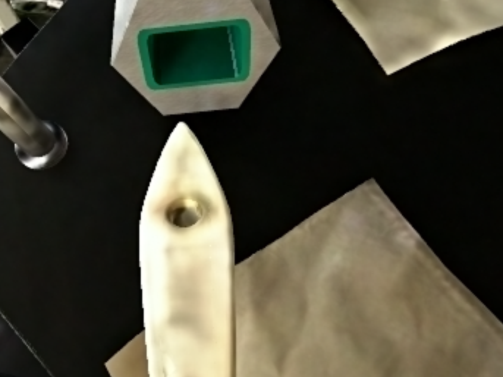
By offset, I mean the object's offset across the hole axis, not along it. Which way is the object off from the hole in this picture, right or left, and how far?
Left, 5.1 mm
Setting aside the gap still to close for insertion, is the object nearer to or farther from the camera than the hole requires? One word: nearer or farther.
farther
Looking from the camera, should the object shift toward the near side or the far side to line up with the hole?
Near side
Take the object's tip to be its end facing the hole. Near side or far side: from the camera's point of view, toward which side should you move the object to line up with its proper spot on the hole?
Near side
